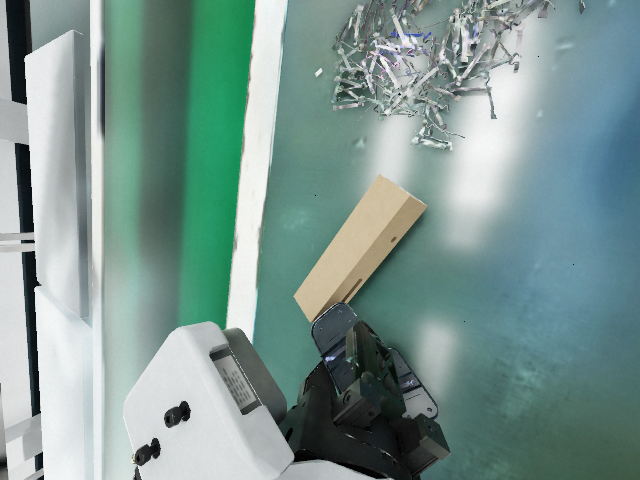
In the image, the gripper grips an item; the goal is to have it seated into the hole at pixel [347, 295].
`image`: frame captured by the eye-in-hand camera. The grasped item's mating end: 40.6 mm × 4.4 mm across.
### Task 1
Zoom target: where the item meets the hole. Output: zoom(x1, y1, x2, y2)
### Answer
zoom(270, 240, 410, 380)
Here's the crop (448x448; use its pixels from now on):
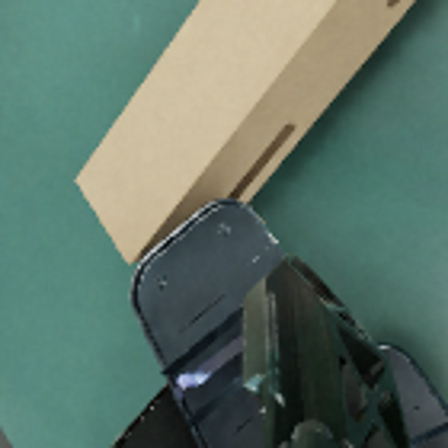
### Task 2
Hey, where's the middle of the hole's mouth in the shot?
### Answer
(248, 178)
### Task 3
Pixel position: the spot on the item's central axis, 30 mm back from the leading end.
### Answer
(234, 328)
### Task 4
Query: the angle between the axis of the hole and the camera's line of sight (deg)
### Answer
70°
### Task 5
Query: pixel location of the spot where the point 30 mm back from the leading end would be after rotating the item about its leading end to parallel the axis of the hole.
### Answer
(244, 329)
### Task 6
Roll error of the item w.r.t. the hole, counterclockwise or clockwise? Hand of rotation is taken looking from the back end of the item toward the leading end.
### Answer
clockwise
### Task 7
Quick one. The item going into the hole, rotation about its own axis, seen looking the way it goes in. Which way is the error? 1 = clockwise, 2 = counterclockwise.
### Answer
1
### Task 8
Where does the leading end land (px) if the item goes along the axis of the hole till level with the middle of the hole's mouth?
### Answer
(174, 226)
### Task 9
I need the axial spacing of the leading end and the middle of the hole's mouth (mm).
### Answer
1.8 mm
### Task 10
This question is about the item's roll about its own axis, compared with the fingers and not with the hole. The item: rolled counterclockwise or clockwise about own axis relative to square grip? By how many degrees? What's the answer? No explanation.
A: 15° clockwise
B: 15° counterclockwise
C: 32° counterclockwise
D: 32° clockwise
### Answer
A
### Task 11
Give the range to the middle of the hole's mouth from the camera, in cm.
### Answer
22.3 cm
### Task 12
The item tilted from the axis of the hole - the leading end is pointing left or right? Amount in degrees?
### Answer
right, 3°
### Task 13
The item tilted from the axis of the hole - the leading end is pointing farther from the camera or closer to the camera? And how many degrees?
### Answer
farther, 10°
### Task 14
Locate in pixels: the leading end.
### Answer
(177, 232)
